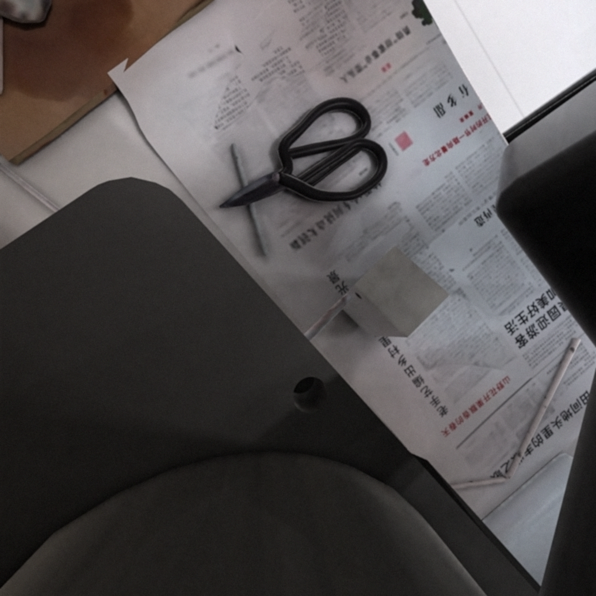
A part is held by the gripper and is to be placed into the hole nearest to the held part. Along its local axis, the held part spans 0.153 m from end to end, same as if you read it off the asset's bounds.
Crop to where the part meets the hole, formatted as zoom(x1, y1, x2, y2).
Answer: zoom(300, 250, 400, 350)
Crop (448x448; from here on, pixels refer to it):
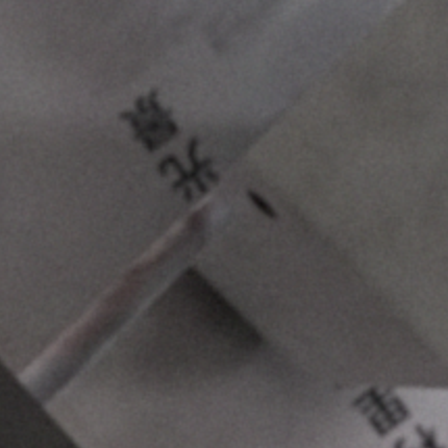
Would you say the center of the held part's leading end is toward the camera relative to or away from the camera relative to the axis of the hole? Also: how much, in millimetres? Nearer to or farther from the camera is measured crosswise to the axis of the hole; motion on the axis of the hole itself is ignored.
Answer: Toward, 5.9 mm
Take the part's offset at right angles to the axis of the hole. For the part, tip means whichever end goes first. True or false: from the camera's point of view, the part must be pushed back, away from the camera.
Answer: True
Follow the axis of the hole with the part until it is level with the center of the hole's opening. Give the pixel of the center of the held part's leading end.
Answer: (251, 178)
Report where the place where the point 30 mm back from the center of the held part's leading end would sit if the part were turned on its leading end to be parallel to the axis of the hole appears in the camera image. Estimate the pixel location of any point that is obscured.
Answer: (56, 368)
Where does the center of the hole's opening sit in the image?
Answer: (261, 204)
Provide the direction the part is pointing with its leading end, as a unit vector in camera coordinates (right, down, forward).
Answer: [0.72, -0.67, 0.16]
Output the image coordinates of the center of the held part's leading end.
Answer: (220, 208)
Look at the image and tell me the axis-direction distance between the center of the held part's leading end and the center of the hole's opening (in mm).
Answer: 5.7 mm
